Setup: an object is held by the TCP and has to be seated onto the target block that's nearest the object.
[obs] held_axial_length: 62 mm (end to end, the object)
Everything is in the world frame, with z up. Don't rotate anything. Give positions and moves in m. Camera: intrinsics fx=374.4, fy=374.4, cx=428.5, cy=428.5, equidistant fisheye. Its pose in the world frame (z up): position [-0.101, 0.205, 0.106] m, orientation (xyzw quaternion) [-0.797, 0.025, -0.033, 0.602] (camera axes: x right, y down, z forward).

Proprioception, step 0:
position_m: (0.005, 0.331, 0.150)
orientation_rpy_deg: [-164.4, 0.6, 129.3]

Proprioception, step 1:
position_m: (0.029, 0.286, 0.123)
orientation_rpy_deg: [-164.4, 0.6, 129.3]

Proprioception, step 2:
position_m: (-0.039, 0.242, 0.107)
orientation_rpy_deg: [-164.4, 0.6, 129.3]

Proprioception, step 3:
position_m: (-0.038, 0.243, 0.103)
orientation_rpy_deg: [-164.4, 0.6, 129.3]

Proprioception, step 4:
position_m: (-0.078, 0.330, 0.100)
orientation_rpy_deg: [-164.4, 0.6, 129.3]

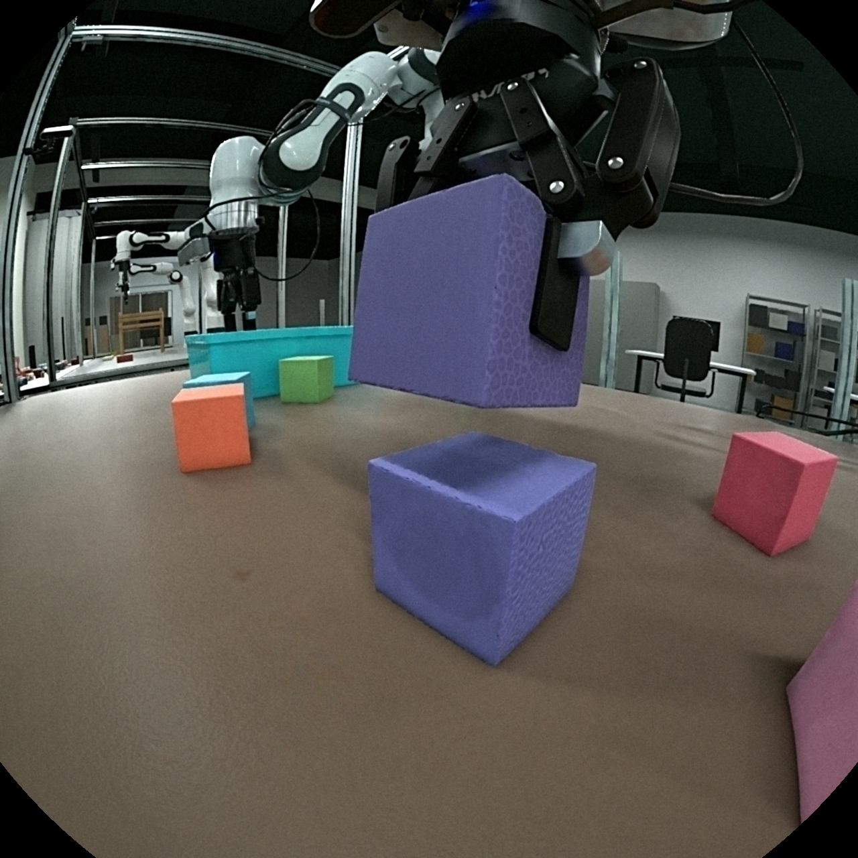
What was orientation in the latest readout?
[-164.4, 0.6, 129.3]
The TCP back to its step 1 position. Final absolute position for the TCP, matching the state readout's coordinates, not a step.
(0.029, 0.286, 0.123)
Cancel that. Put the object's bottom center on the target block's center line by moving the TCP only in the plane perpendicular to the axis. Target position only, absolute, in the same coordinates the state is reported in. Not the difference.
(-0.069, 0.325, 0.100)
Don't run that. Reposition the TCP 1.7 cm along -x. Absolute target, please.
(-0.095, 0.330, 0.100)
